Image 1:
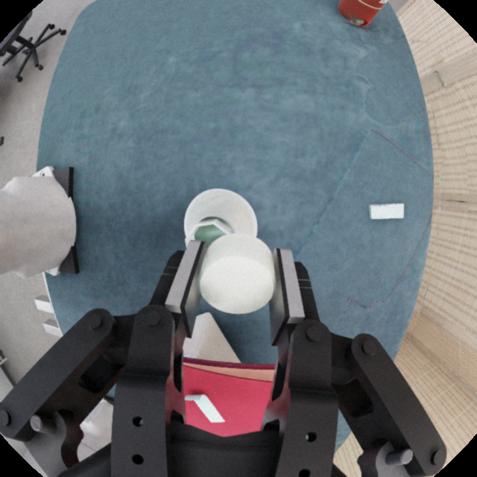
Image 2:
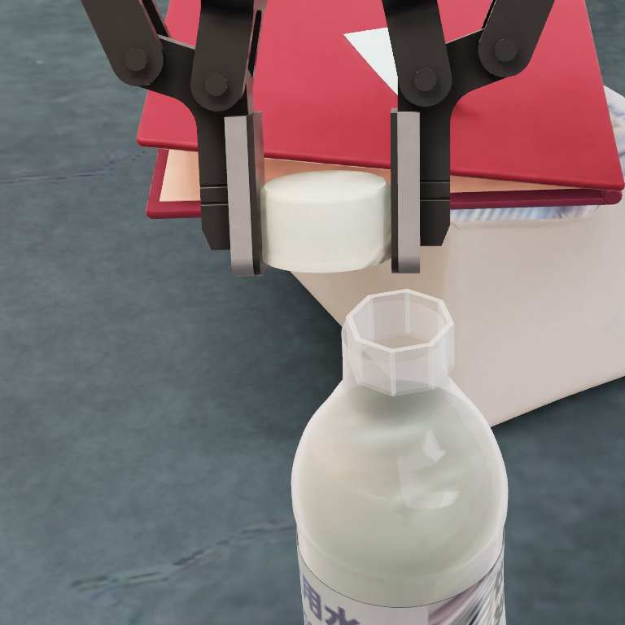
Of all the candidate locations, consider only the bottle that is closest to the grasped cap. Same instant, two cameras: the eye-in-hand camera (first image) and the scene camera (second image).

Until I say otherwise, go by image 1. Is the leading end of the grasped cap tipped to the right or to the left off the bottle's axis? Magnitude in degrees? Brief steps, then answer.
Leading end at [238, 264]
10 mm back along its center line: [237, 278]
If it were straight, that would be at [238, 271]
The difference has a component of 0.7 px to the left
At about 2.45 px/mm, that's 0.7 / 2.45 = 0.3 mm
Its rear end leans asin(0.3 / 10) = 2° that way, so its leading end points to the right
Answer: Right, 2 degrees

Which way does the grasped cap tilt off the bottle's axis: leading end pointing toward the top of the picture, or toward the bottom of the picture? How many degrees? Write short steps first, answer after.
Leading end at [238, 264]
10 mm back along its center line: [237, 278]
If it were straight, that would be at [238, 271]
The difference has a component of 7.0 px toward the bottom of the picture
At about 2.28 px/mm, that's 7.0 / 2.28 = 3.1 mm
Its rear end leans asin(3.1 / 10) = 18° that way, so its leading end points toward the top of the picture
Answer: Up, 18 degrees

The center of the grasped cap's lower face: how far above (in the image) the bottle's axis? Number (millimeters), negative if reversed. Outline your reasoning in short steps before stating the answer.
Leading end at [238, 264], bottle at [208, 245]
Gap along the axis ≈ 17.5 mm
Pushed straight on, it lands at [238, 254]
Its miss has a component of 8.6 px toward the bottom of the picture
Scale that way ≈ 1.83 px/mm
Offset = 8.6 / 1.83 = 4.7 mm
Answer: -4.7
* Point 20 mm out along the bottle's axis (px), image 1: [201, 255]
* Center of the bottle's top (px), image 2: [399, 319]
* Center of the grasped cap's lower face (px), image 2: [328, 253]
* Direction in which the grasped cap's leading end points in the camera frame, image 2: [0.04, 0.95, 0.31]
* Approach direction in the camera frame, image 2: [0.06, 0.81, 0.58]
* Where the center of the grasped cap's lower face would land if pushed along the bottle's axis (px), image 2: [331, 313]
